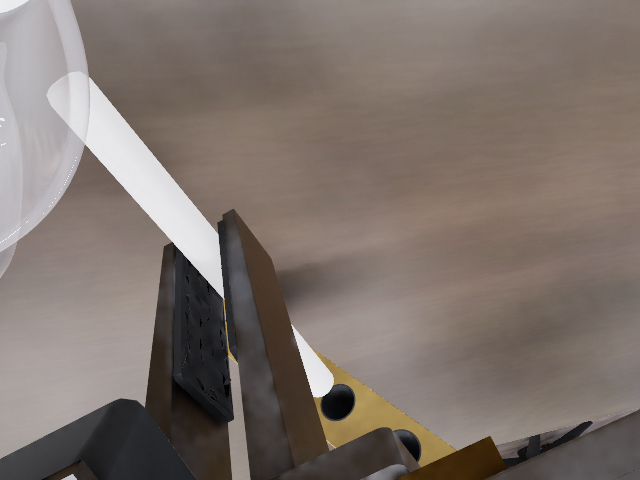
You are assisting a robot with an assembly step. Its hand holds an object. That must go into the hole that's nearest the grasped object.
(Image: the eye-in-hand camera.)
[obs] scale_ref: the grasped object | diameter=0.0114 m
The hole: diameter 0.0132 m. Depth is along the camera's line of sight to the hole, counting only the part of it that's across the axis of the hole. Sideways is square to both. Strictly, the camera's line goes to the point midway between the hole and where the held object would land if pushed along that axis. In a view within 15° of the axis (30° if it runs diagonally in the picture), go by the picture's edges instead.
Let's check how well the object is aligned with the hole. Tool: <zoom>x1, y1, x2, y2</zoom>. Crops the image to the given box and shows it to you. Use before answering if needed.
<zoom>290, 340, 390, 440</zoom>
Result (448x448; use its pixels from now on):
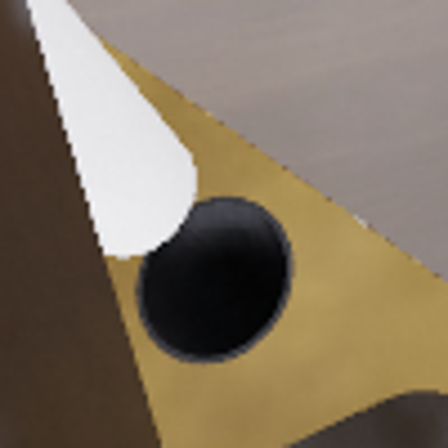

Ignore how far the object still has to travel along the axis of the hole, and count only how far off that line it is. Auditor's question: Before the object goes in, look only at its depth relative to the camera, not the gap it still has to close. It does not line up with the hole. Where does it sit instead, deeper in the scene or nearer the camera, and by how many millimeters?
Deeper in the scene, 6.9 mm

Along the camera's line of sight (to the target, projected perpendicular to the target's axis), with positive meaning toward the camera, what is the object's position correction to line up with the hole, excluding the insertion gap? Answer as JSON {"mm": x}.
{"mm": 6.9}

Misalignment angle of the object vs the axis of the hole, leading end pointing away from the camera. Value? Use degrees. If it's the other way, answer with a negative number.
-7

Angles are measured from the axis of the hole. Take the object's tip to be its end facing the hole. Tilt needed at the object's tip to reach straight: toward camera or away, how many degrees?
Away, 7°
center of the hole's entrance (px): (213, 278)
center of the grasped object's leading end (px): (139, 199)
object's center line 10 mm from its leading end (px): (86, 137)
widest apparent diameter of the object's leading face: 137 px
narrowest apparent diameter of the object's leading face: 103 px
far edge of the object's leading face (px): (101, 165)
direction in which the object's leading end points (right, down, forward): [0.43, 0.67, 0.60]
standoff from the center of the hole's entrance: 5.9 mm
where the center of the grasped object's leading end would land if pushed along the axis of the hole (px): (167, 225)
